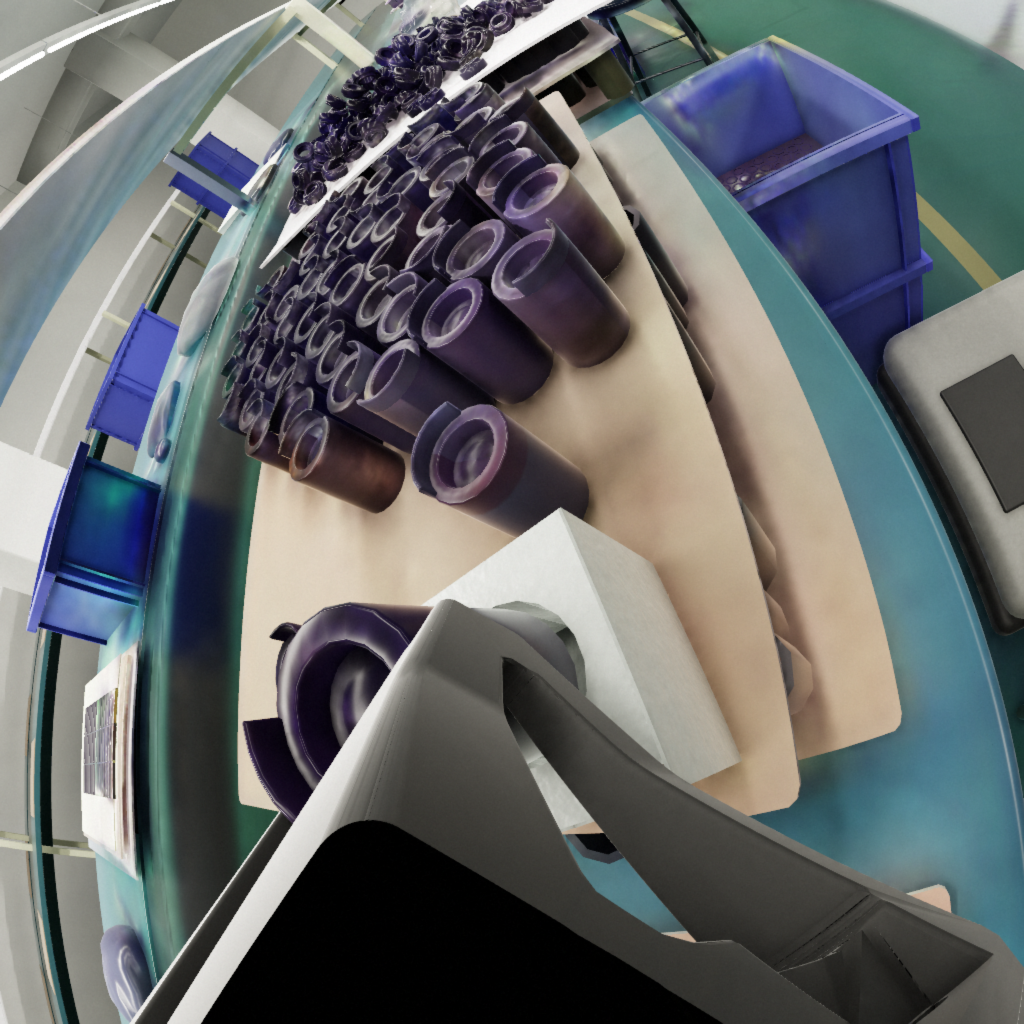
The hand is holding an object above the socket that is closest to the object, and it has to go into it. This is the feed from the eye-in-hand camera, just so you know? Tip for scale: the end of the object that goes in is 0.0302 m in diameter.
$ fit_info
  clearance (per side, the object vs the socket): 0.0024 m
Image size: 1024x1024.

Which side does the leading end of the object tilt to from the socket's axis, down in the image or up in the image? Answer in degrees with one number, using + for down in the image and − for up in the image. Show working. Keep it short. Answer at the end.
Leading end at (505, 686)
30 mm back along its center line: (409, 708)
If it were straight, that would be at (385, 671)
The difference has a component of 32.2 px down in the image
At about 6.57 px/mm, that's 32.2 / 6.57 = 4.9 mm
Its tail end leans asin(4.9 / 30) = 9° that way, so its leading end points up in the image
=> -9

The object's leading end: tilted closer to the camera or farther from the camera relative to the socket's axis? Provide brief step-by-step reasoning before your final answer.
Leading end at (505, 686)
30 mm back along its center line: (409, 708)
If it were straight, that would be at (385, 671)
The difference has a component of 23.4 px closer to the camera
At about 4.39 px/mm, that's 23.4 / 4.39 = 5.3 mm
Its tail end leans asin(5.3 / 30) = 10° that way, so its leading end points farther from the camera
=> farther

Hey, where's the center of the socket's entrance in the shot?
(509, 686)

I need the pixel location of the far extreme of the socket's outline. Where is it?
(446, 679)

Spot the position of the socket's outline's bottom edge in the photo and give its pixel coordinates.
(500, 771)

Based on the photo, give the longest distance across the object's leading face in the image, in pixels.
155

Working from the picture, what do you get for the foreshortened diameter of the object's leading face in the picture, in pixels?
137

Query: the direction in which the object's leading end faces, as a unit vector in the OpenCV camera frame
[0.46, 0.17, 0.87]

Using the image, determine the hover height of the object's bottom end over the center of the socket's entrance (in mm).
3.8

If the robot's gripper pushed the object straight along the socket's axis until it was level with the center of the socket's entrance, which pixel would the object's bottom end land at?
(517, 687)

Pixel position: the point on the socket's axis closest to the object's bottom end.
(497, 684)
